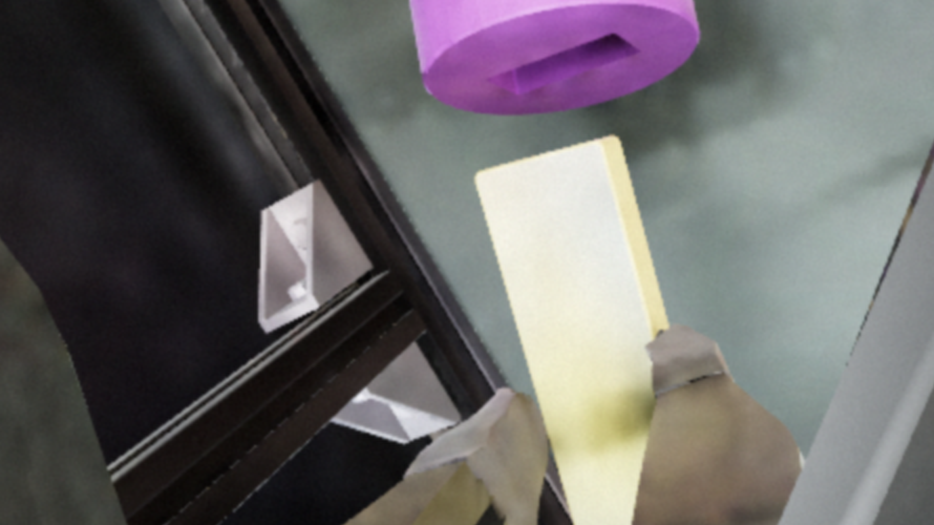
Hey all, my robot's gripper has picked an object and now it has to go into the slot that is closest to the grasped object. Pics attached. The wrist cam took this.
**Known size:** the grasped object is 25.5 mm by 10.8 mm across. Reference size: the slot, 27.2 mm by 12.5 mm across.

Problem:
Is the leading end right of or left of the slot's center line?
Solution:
Left
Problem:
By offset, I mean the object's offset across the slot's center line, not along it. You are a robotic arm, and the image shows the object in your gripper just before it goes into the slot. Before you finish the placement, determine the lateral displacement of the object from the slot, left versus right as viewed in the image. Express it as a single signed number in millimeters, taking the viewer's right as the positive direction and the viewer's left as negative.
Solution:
-6 mm
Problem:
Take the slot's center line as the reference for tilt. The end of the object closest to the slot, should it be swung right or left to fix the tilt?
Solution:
It should be swung right.
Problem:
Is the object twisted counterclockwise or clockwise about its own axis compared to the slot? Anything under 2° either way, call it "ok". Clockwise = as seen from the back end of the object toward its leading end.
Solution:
Clockwise
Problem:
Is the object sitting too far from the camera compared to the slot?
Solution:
No
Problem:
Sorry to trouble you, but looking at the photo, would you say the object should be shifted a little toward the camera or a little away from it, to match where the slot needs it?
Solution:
away
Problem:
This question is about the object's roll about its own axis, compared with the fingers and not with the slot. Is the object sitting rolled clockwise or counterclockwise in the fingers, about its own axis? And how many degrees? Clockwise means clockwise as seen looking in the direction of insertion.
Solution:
6° counterclockwise
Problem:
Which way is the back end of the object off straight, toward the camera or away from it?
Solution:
Away from the camera, by 17°.
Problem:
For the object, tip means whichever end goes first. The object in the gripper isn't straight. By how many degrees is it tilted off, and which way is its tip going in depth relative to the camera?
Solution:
17°, tip toward the camera
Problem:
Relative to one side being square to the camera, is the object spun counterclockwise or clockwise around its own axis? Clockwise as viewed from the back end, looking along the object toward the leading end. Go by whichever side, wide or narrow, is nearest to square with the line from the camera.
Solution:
Counterclockwise
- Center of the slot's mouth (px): (563, 65)
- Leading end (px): (545, 153)
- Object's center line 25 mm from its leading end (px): (581, 284)
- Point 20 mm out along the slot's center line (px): (582, 167)
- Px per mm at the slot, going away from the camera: 2.0
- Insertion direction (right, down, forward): [-0.18, -0.97, 0.16]
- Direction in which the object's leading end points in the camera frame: [-0.26, -0.96, -0.14]
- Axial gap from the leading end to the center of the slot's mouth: 17 mm
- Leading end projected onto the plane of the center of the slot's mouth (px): (530, 67)
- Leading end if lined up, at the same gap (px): (579, 150)
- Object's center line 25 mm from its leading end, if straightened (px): (569, 287)
